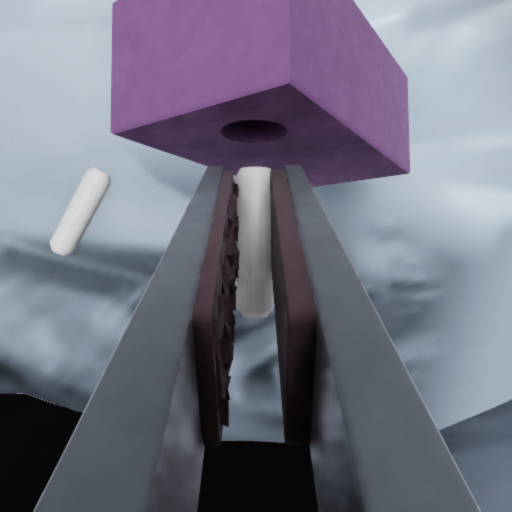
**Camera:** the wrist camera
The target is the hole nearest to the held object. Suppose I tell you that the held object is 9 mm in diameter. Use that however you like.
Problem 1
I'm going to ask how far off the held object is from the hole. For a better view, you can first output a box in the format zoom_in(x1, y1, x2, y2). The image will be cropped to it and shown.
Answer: zoom_in(140, 50, 410, 320)
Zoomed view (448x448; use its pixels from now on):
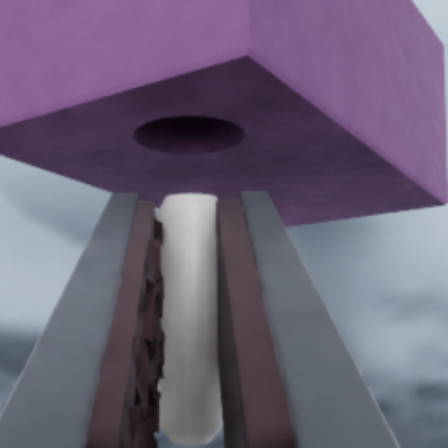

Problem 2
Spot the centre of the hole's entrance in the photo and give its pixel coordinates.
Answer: [189, 136]

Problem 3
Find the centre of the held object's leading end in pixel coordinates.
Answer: [191, 193]

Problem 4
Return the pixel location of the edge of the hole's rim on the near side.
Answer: [189, 115]

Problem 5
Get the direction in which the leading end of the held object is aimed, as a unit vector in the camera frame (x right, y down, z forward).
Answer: [0.00, -1.00, -0.05]

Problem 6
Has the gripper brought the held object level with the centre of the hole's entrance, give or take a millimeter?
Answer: No

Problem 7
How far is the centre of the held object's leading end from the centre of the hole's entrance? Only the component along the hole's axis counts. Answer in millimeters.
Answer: 8 mm

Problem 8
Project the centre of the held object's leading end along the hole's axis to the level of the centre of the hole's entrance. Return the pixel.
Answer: [190, 136]

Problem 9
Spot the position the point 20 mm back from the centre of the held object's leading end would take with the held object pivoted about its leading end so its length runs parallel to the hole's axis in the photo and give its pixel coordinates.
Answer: [191, 346]

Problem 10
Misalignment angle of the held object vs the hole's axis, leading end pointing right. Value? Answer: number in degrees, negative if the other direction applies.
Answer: 0

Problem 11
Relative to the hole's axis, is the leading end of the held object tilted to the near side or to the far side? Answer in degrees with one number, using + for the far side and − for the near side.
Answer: -7

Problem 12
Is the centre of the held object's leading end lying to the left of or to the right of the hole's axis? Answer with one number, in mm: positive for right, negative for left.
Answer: 0

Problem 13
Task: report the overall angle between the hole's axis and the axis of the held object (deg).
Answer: 7

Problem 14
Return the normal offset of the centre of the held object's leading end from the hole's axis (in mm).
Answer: 0
